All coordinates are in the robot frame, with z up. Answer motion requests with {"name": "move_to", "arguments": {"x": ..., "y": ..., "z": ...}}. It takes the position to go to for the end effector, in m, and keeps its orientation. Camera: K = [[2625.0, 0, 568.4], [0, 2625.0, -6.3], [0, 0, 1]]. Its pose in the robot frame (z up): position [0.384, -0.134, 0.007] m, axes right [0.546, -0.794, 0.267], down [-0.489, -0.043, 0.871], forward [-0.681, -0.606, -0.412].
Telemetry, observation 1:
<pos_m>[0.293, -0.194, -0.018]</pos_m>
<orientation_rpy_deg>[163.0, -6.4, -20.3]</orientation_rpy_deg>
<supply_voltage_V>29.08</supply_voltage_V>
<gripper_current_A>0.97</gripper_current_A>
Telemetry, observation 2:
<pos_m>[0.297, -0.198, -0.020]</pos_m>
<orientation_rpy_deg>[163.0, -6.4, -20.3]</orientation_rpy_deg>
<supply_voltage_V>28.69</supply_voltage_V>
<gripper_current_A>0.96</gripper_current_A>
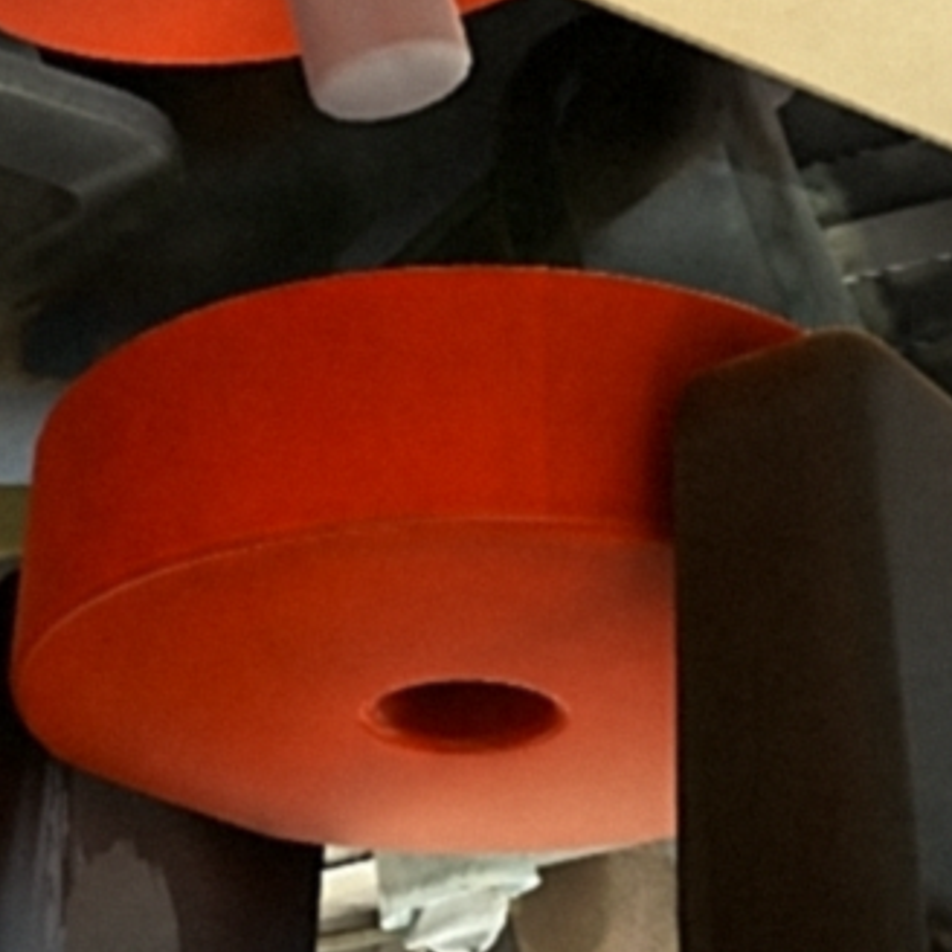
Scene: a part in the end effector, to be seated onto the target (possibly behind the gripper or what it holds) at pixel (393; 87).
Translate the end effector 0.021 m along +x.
{"name": "move_to", "arguments": {"x": 0.318, "y": -0.198, "z": -0.020}}
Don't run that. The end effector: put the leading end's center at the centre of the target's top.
{"name": "move_to", "arguments": {"x": 0.304, "y": -0.193, "z": -0.035}}
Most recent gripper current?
0.96 A
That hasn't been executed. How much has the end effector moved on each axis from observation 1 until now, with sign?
[0.004, -0.004, -0.002]
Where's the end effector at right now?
[0.297, -0.198, -0.020]
